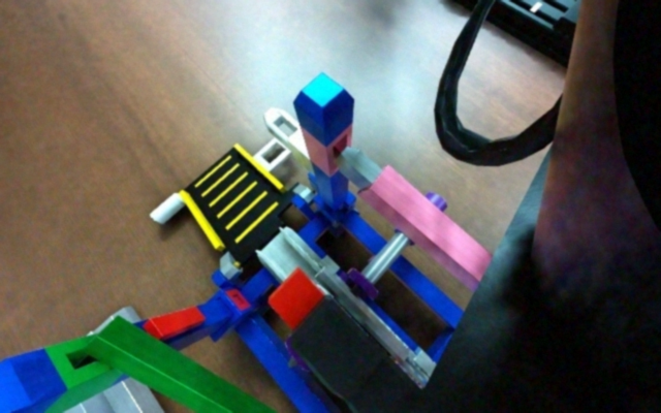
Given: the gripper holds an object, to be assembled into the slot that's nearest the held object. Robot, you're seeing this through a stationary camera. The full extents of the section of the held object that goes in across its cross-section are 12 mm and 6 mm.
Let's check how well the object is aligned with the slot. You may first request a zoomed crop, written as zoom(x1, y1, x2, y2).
zoom(280, 80, 450, 250)
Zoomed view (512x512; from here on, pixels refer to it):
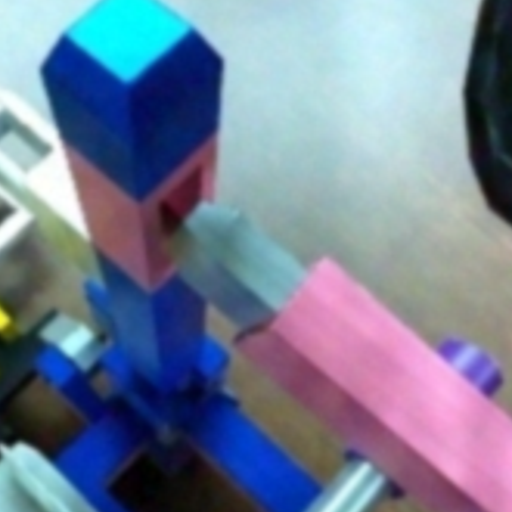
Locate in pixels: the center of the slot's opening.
(180, 221)
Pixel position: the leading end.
(181, 224)
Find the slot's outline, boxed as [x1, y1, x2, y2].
[158, 162, 202, 269]
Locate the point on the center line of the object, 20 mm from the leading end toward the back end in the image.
(318, 340)
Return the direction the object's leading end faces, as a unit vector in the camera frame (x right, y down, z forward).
[-0.77, -0.63, -0.09]
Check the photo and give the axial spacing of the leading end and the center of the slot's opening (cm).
0.2
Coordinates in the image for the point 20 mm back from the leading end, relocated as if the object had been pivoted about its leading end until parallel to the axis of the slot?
(321, 343)
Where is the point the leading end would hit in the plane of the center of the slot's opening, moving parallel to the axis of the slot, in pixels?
(167, 212)
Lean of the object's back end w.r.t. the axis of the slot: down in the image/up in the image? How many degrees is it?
0 degrees
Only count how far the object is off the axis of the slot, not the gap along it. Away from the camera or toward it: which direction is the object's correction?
Away from the camera.
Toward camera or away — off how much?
5 mm toward the camera.
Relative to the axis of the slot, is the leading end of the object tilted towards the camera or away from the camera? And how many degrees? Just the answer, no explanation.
18 degrees towards
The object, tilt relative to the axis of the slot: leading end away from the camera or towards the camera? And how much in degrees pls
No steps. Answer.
18 degrees towards
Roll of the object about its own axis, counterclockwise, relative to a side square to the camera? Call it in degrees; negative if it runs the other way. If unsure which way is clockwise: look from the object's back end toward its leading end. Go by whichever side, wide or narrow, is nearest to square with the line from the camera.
-20
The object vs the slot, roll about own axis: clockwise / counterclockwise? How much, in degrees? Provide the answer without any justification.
1 degree counterclockwise
